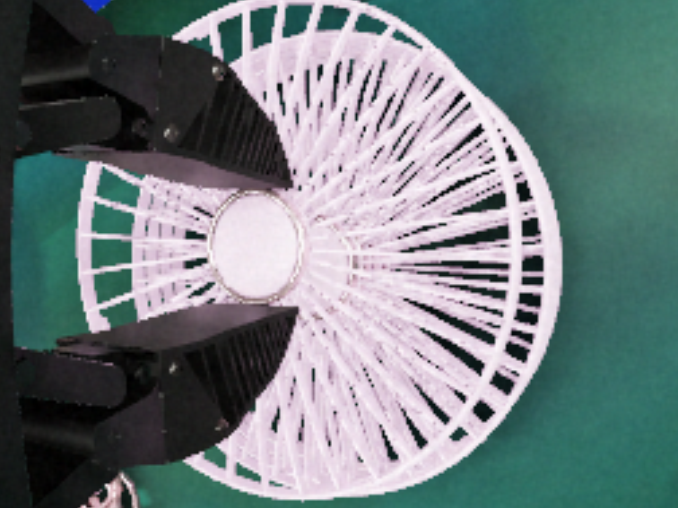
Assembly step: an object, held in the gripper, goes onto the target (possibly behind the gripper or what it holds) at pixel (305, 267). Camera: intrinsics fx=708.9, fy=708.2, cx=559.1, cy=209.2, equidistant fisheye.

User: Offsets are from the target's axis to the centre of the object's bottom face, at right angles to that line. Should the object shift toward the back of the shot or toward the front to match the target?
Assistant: Toward the front

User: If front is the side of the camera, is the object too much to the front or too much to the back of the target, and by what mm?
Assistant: Too much to the back, 5 mm.

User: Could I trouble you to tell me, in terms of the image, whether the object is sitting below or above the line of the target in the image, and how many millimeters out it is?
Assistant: Above, 6 mm

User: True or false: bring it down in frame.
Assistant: True
